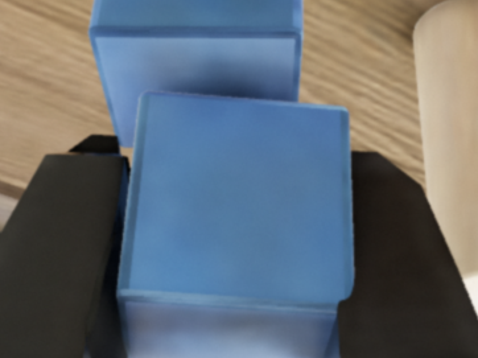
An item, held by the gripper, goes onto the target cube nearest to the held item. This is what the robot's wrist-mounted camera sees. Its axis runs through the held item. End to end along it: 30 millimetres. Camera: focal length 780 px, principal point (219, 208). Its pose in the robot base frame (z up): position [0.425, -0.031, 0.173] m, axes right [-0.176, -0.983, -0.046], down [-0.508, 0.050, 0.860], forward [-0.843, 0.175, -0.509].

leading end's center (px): (236, 149)
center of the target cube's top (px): (200, 97)
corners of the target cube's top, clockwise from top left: (84, 31), (305, 32), (295, 153), (116, 150)
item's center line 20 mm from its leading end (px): (230, 271)
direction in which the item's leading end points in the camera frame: [0.05, -0.89, 0.45]
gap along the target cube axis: 5.4 mm
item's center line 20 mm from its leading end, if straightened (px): (231, 267)
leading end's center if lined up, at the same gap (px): (198, 126)
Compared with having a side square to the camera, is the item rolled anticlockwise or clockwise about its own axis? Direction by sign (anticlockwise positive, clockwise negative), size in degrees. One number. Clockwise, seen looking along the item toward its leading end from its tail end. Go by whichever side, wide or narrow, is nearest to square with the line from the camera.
-3.6
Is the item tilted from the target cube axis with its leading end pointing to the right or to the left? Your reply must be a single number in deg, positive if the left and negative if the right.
-0.1
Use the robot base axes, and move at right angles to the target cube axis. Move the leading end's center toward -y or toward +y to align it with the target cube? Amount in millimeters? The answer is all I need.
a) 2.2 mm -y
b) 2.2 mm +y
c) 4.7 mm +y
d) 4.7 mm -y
c
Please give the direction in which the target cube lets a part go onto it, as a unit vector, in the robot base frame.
[0.00, 0.00, -1.00]
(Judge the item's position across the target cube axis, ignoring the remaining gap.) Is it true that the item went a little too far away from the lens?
Yes
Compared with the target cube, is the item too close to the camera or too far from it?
Too far
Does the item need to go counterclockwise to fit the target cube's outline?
Yes
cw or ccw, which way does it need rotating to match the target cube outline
ccw
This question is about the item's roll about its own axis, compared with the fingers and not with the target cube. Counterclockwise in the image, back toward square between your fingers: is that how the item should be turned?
Yes
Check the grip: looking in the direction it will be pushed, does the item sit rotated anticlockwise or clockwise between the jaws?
It sits rotated clockwise between the jaws.
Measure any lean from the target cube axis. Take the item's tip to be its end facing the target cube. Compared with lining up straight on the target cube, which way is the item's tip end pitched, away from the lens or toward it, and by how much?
Toward the lens, 3.8°
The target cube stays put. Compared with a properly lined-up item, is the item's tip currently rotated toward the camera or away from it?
The tip is rotated 3.8° toward the camera.
